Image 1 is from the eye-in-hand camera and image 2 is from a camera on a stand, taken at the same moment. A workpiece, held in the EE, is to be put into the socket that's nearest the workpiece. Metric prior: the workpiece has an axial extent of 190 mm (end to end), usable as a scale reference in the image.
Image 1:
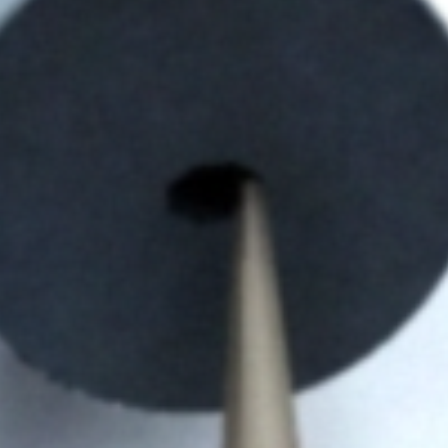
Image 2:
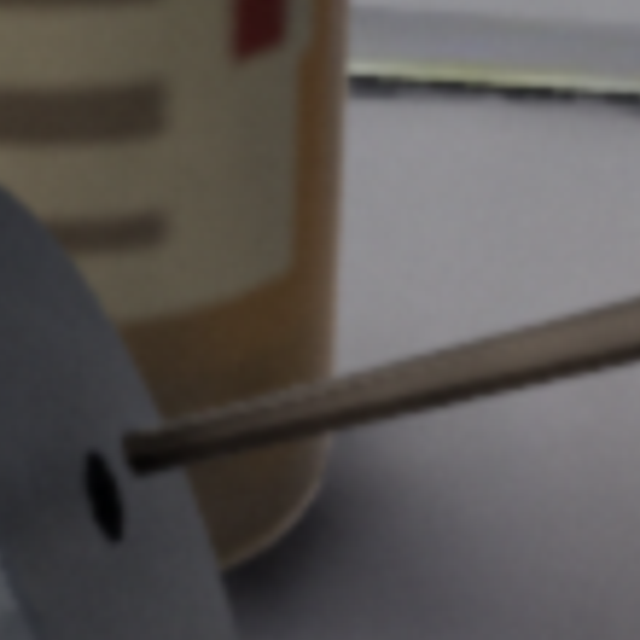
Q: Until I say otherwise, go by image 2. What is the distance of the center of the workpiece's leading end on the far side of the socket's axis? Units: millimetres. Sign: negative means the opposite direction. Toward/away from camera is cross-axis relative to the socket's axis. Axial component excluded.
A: 2
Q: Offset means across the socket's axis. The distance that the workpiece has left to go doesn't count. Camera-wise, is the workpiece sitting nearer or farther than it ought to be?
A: farther
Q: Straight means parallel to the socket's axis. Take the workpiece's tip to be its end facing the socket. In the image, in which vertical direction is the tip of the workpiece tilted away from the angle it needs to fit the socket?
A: Up
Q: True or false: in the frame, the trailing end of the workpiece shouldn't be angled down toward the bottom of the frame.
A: True
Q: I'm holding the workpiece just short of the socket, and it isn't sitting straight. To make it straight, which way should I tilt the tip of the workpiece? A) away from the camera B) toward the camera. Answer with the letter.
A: B
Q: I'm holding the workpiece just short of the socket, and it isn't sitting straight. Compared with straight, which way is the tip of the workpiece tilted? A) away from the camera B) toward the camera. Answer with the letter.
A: A
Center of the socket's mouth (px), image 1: (215, 193)
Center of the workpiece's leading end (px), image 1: (251, 195)
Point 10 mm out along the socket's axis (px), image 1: (234, 258)
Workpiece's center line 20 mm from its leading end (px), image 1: (257, 359)
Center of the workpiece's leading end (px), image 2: (130, 455)
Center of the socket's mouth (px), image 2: (104, 496)
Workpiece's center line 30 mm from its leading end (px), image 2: (597, 338)
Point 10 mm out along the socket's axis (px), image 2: (249, 437)
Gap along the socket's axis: 2 mm
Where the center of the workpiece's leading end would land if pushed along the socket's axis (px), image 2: (101, 467)
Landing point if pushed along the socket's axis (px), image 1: (246, 182)
